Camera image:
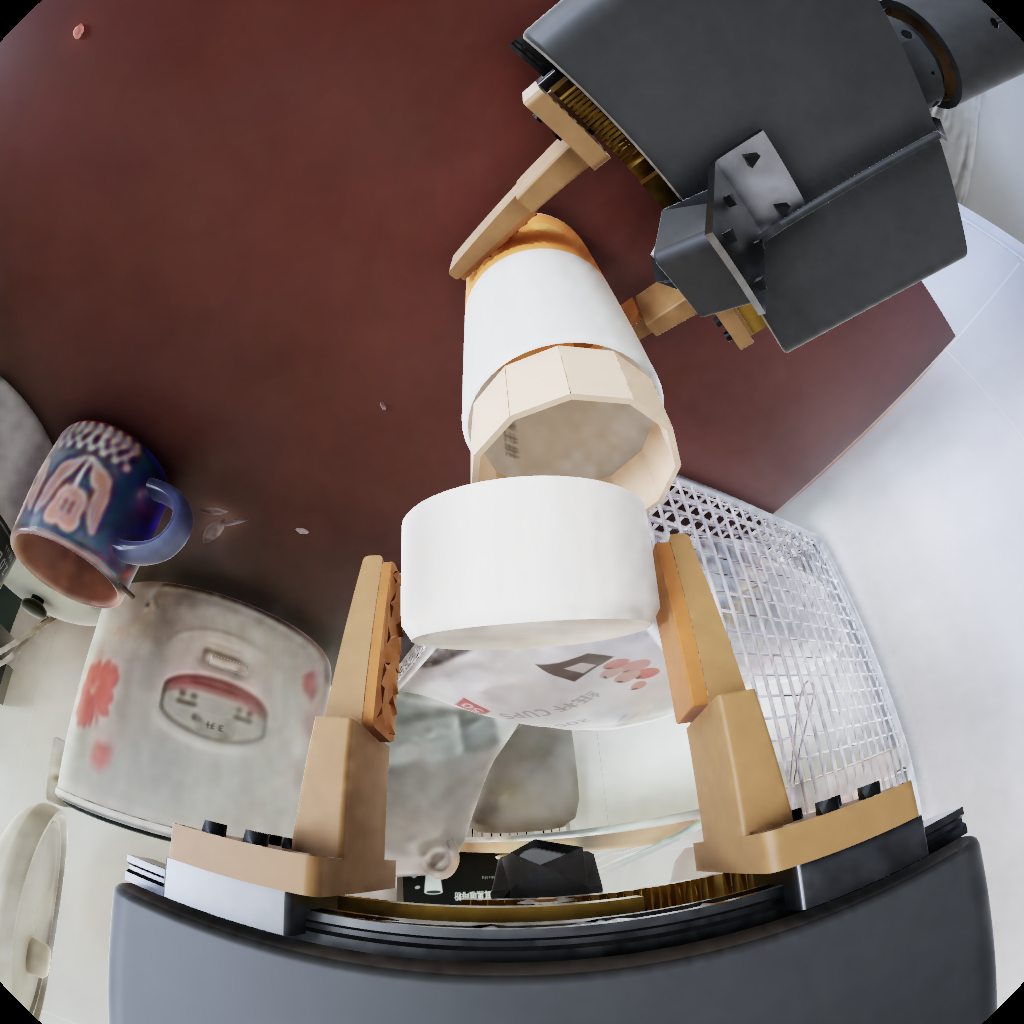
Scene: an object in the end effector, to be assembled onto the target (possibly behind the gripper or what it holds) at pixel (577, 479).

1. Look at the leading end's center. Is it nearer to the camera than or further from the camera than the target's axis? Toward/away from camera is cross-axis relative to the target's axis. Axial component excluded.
Further
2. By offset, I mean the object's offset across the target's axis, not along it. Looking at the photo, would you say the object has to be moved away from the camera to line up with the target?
No
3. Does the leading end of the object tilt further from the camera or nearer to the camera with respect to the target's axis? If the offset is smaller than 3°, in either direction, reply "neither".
Nearer
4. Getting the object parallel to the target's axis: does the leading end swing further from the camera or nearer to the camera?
Further
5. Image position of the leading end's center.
[524, 528]
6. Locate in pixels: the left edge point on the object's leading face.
[408, 539]
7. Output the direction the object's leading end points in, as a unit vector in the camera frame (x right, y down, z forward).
[-0.06, -0.93, 0.36]
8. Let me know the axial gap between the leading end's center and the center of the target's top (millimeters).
9.9
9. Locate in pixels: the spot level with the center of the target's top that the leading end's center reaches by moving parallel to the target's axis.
[521, 493]
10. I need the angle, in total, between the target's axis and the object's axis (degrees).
18.1
